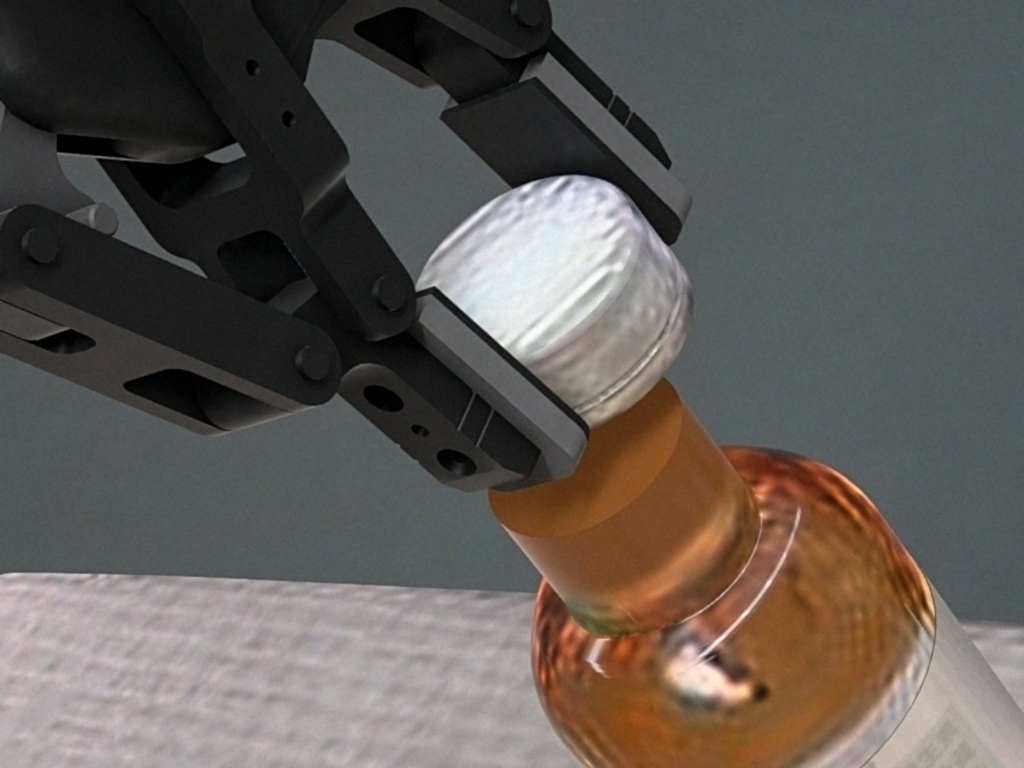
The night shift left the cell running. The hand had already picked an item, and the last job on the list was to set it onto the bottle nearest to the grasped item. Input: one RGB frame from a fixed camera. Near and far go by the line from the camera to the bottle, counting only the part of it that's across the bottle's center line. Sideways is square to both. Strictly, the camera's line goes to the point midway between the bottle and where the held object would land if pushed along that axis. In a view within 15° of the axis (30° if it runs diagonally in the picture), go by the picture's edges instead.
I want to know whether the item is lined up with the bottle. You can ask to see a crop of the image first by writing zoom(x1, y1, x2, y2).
zoom(290, 110, 880, 700)
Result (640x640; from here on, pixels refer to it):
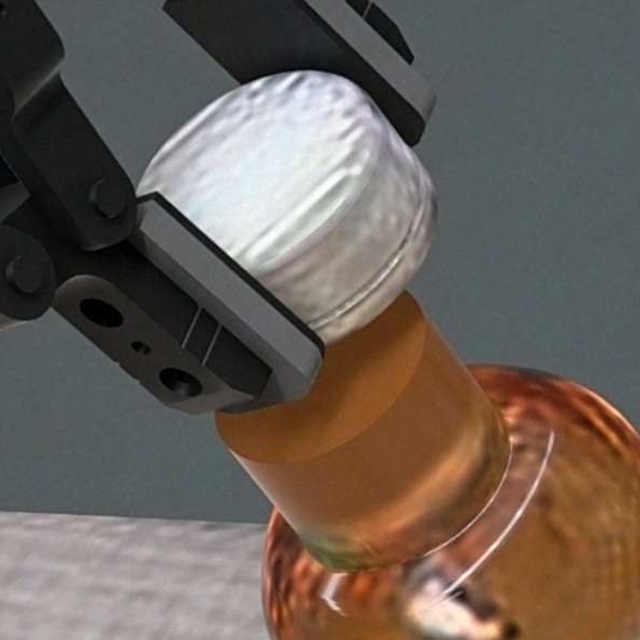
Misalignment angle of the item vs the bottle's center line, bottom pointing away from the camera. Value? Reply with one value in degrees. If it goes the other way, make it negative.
+2
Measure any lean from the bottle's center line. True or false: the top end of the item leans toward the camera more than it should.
True
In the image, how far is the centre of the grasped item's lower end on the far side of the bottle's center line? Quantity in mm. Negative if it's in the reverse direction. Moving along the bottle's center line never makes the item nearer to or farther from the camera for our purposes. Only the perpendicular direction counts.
+12
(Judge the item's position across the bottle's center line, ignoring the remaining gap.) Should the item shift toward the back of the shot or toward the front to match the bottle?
Toward the front
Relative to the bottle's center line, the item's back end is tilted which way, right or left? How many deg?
0°
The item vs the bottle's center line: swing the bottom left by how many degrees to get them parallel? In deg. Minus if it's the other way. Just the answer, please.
0
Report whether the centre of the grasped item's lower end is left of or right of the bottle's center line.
Right
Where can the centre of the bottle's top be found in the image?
(319, 369)
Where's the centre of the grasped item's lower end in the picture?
(311, 255)
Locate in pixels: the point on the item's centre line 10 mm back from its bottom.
(278, 209)
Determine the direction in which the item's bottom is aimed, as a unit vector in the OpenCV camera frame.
[0.46, 0.63, 0.62]
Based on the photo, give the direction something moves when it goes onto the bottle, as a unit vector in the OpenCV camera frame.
[0.48, 0.64, 0.60]
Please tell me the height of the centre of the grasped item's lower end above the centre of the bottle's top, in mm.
9
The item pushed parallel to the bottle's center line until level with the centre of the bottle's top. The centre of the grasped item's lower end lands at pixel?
(339, 294)
